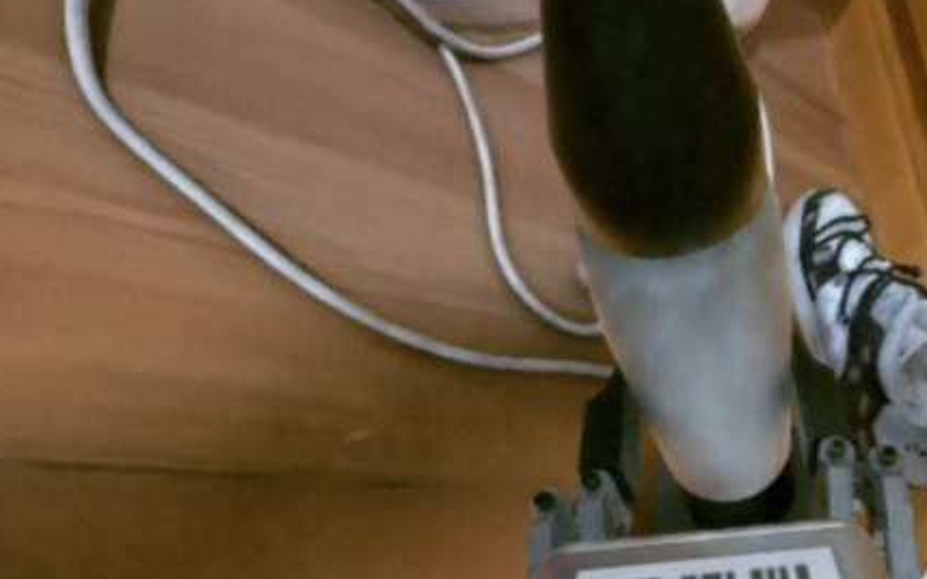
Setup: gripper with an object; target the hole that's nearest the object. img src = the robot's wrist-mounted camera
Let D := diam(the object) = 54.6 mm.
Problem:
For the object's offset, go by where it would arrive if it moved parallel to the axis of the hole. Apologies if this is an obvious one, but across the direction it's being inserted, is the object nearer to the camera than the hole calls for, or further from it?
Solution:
further

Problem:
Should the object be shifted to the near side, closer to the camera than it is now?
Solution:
Yes

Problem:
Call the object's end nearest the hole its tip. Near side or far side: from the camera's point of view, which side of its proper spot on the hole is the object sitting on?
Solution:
Far side
